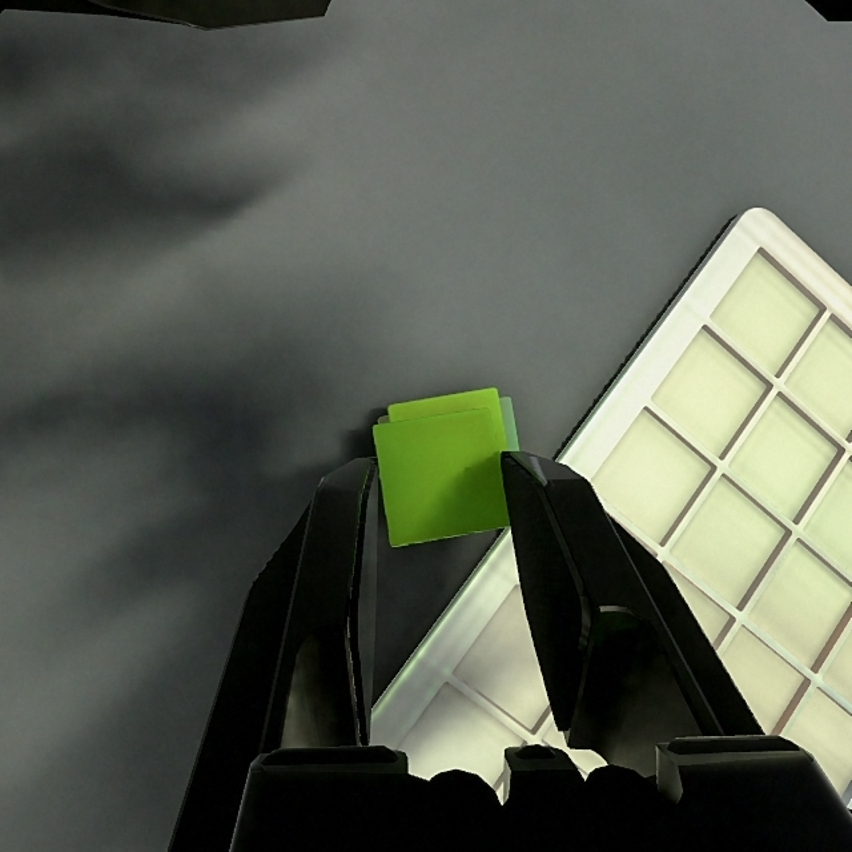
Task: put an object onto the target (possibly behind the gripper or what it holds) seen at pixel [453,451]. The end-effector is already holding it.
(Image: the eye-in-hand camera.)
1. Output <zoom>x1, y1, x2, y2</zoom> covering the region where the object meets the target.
<zoom>260, 360, 580, 680</zoom>
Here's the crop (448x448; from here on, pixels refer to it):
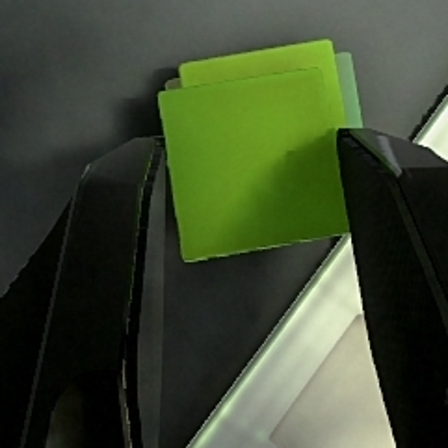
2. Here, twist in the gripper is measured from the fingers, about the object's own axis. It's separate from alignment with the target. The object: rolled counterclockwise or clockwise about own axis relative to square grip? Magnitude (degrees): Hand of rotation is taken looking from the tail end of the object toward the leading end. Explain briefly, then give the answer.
Across its leading end, its midline runs from [170, 177] to [335, 150]
Square in the fingers, that would run from [169, 164] to [337, 163]
So it's rolled about 9° counterclockwise
So: counterclockwise, 9°
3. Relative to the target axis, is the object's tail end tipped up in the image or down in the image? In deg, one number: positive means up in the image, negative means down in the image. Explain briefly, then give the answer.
Leading end at [253, 163]
10 mm back along its center line: [258, 148]
If it were straight, that would be at [266, 167]
The difference has a component of 19.1 px up in the image
At about 6.94 px/mm, that's 19.1 / 6.94 = 2.8 mm
Its tail end leans asin(2.8 / 10) = 16° that way, so its leading end points down in the image
So: 16
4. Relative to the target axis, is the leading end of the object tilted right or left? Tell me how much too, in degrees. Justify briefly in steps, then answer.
Leading end at [253, 163]
10 mm back along its center line: [258, 148]
If it were straight, that would be at [266, 167]
The difference has a component of 7.3 px left
At about 6.79 px/mm, that's 7.3 / 6.79 = 1.1 mm
Its tail end leans asin(1.1 / 10) = 6° that way, so its leading end points right
So: right, 6°
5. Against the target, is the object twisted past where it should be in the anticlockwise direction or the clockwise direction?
clockwise
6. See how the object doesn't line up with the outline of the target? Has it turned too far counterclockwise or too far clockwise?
clockwise
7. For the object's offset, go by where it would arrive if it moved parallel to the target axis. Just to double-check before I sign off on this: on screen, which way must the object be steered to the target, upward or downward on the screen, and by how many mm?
Upward, 5.5 mm
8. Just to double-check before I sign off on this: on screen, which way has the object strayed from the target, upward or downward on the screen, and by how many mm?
Downward, 5.5 mm
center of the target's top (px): [270, 128]
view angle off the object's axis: 14°
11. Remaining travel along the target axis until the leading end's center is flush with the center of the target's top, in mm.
Can't tell exactly when looking along the axis: about 0 to 11 mm. A side view would settle it.
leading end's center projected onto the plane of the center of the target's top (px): [246, 161]
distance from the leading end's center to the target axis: 6.9 mm
